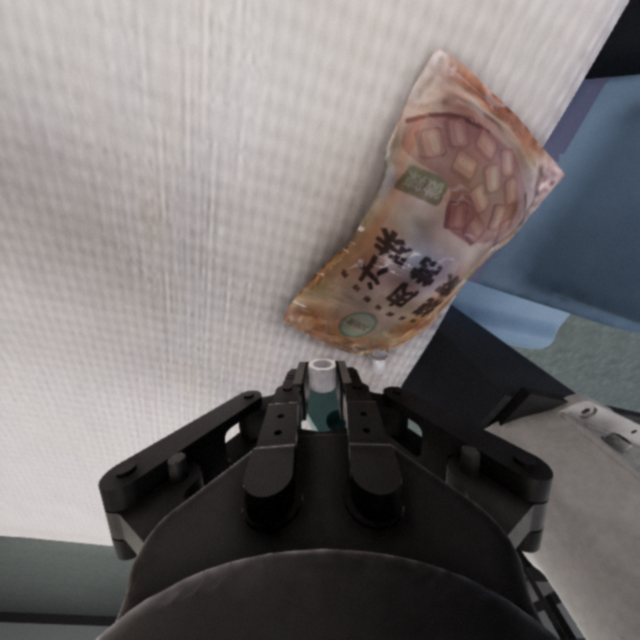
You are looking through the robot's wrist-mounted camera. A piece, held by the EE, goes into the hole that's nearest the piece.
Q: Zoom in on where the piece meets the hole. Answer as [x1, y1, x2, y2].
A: [270, 320, 410, 460]
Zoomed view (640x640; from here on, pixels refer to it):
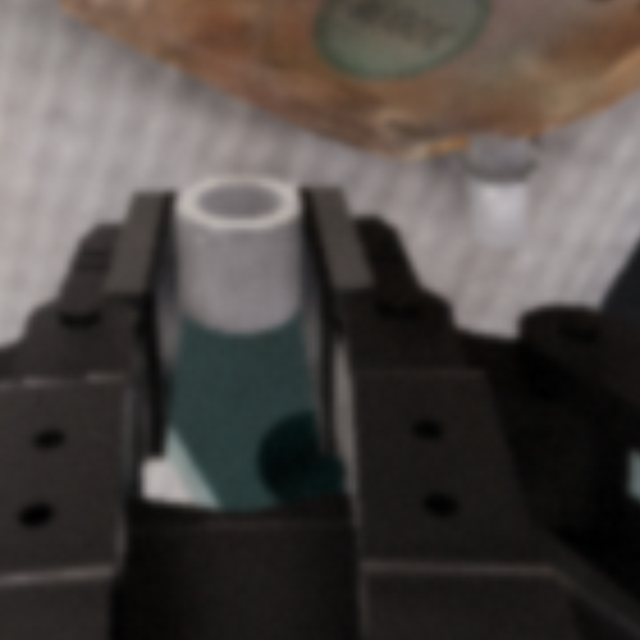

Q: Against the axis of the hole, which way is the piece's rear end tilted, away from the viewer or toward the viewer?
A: Away

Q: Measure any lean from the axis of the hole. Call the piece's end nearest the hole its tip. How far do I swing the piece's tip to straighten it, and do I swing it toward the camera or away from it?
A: 14.4°, away from the camera

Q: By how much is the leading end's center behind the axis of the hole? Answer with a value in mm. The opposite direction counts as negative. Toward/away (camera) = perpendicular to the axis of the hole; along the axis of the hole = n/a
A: -3.7

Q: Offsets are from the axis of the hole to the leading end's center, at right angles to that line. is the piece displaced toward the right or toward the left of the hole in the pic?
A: toward the left

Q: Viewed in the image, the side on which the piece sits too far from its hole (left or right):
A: Left

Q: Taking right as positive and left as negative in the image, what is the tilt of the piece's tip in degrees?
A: -7.9°

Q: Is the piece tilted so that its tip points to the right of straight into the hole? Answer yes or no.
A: no

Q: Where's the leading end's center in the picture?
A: [239, 302]

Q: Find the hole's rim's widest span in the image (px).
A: 114 px

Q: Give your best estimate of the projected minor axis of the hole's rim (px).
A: 98 px

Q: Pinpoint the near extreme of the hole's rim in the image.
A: [322, 509]

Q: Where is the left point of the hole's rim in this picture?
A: [257, 466]

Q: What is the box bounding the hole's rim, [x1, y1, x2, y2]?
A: [257, 411, 370, 509]

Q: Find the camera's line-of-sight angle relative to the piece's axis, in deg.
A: 61.1°

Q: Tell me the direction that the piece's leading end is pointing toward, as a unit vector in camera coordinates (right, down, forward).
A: [0.00, 0.98, 0.21]

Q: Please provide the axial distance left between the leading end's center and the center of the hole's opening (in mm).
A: 41.5 mm

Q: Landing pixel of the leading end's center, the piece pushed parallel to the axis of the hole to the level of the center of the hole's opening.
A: [269, 483]
